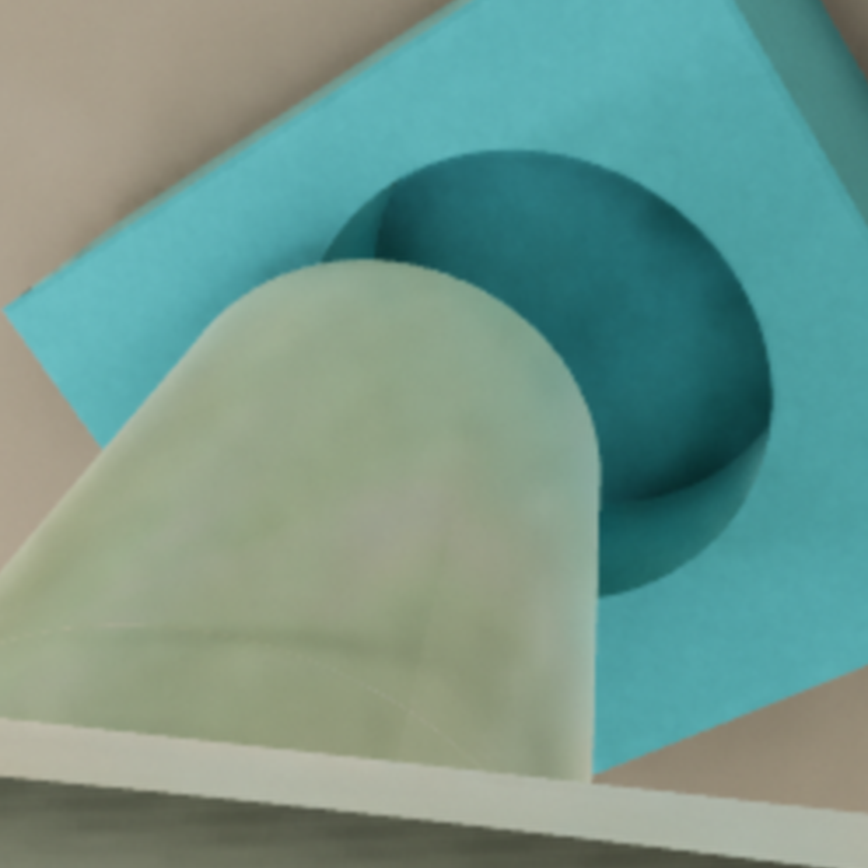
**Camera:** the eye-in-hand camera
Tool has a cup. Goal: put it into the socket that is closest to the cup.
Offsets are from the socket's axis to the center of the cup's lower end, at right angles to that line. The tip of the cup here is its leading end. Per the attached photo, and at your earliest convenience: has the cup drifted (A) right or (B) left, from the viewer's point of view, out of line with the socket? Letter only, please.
B

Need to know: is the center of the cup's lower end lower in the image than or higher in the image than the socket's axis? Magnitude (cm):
lower, 0.93 cm

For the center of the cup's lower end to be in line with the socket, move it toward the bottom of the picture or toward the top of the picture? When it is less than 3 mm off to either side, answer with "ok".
up

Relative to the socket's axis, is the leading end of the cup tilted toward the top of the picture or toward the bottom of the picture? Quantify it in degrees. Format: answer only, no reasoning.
up, 2°

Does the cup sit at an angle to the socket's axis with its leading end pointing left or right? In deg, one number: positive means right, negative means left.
-8

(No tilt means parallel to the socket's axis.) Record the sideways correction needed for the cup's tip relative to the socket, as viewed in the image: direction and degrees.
Right, 8°
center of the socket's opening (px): (527, 387)
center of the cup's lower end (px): (383, 458)
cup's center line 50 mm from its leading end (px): (314, 638)
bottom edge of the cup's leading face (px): (385, 639)
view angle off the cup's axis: 30°
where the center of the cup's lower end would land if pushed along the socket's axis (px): (407, 426)
